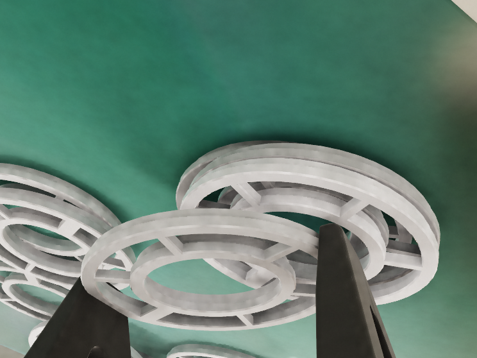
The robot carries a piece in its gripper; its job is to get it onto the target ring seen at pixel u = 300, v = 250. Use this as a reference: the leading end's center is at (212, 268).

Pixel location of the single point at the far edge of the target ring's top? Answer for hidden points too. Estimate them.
(282, 299)
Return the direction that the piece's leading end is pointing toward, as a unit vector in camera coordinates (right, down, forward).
[0.03, -0.84, 0.54]
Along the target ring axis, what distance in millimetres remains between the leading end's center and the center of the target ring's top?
7.7 mm
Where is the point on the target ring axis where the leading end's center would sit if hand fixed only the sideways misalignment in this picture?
(294, 284)
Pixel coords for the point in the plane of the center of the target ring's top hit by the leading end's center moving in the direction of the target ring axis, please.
(221, 235)
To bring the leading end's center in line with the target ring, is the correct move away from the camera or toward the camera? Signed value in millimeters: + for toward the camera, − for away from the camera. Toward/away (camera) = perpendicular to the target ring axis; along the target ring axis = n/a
1.8
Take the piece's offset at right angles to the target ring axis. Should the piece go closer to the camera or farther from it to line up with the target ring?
Closer
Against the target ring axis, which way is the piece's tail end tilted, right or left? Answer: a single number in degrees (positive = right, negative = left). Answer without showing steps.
14
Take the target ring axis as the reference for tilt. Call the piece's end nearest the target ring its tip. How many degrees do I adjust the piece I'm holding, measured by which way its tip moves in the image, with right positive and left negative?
14°
